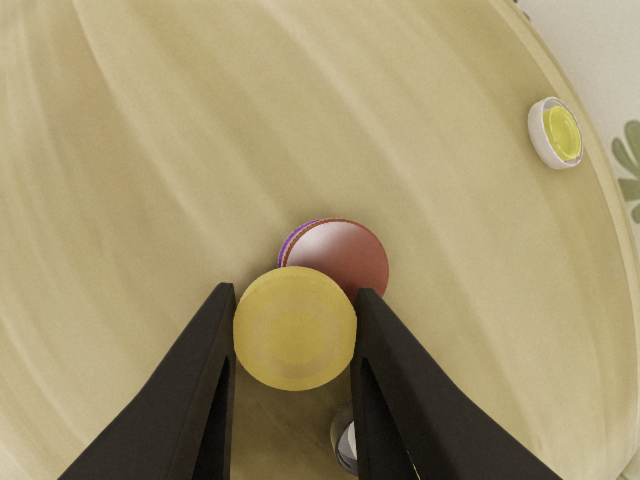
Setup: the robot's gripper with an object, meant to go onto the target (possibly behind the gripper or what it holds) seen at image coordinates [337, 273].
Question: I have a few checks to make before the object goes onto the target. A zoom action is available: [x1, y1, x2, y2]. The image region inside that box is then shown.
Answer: [100, 120, 460, 480]
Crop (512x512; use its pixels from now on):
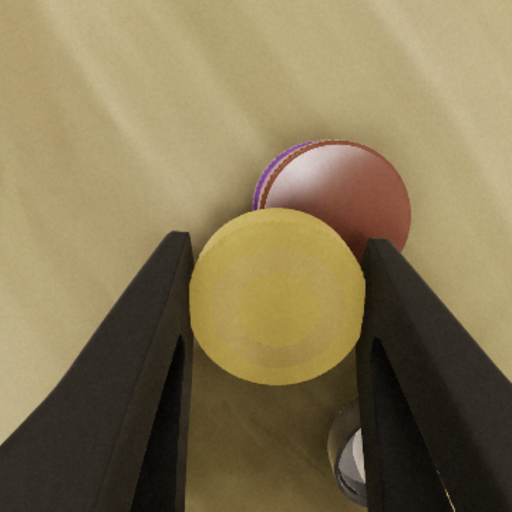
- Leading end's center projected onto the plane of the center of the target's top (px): (275, 284)
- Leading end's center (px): (276, 287)

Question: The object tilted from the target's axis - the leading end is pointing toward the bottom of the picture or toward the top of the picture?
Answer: Up
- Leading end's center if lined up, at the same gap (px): (340, 219)

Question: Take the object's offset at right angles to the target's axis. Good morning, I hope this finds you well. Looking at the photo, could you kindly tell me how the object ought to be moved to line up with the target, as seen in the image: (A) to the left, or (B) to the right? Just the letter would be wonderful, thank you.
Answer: B

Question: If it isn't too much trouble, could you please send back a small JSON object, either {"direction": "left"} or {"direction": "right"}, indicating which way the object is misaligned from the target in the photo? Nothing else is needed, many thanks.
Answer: {"direction": "left"}

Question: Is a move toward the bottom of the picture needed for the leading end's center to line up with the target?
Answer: No

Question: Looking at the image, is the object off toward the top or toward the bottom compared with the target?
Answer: It's off toward the bottom of the image.

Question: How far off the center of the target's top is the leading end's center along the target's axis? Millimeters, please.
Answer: Can't tell exactly from nearly end-on: probably 0 to 4 mm. A side view would help.
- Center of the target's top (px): (338, 218)
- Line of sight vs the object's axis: 22 deg
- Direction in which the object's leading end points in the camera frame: [-0.12, -0.11, 0.99]
